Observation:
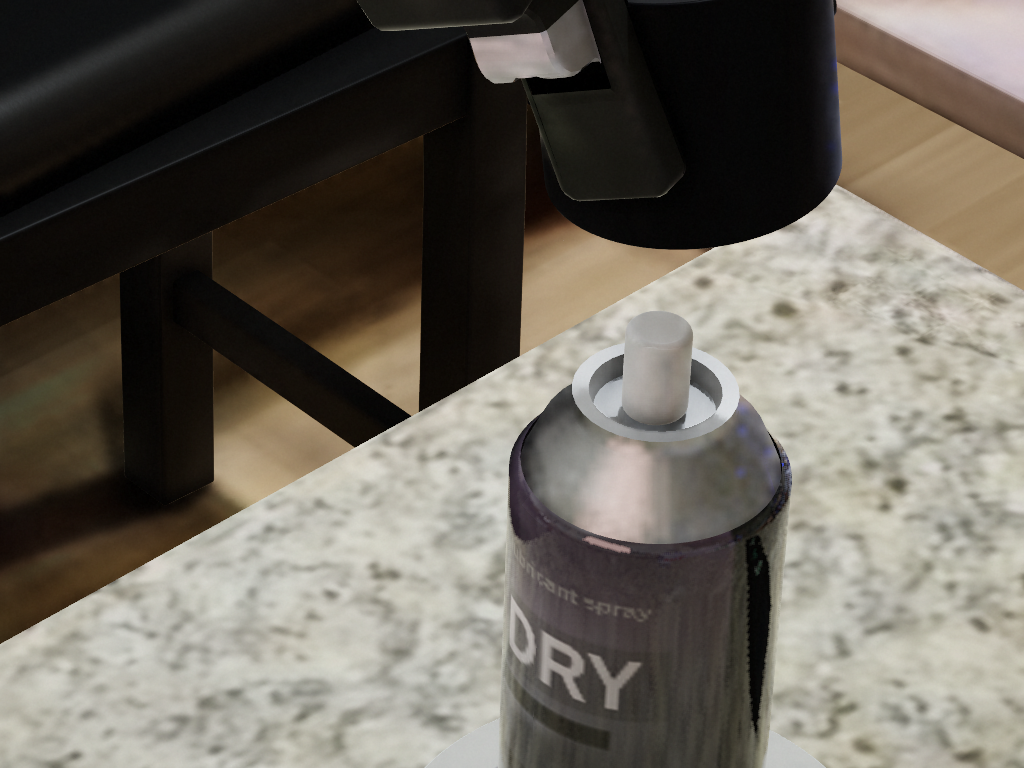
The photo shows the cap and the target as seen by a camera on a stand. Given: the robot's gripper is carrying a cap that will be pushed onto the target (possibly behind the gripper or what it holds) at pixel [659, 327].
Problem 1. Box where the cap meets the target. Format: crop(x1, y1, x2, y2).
crop(440, 0, 940, 500)
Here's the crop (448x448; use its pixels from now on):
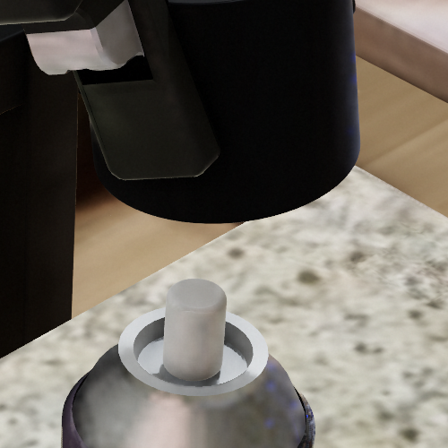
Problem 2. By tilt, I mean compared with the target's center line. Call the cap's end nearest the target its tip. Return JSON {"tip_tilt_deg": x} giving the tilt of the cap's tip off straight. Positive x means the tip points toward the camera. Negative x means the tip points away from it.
{"tip_tilt_deg": 2}
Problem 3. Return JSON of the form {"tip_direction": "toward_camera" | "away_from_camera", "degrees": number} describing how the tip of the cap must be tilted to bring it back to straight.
{"tip_direction": "away_from_camera", "degrees": 2}
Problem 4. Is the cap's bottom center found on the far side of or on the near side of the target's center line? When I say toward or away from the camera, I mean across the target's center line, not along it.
Far side
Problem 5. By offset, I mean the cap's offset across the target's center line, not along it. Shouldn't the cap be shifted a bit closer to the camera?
Yes
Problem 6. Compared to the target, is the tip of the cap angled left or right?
Right.
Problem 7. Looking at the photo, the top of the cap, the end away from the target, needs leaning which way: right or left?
right
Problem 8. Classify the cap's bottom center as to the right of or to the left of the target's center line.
Right
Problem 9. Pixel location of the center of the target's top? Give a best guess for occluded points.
(196,293)
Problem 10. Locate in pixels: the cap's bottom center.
(226,151)
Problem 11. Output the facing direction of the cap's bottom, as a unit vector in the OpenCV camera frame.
[0.09, 0.82, 0.57]
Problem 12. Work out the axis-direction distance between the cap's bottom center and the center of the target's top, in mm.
32.1 mm
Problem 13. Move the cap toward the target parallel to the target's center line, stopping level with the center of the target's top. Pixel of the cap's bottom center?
(217,285)
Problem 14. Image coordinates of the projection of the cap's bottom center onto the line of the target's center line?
(205,158)
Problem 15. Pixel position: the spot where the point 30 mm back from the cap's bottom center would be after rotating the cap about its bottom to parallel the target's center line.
(235,18)
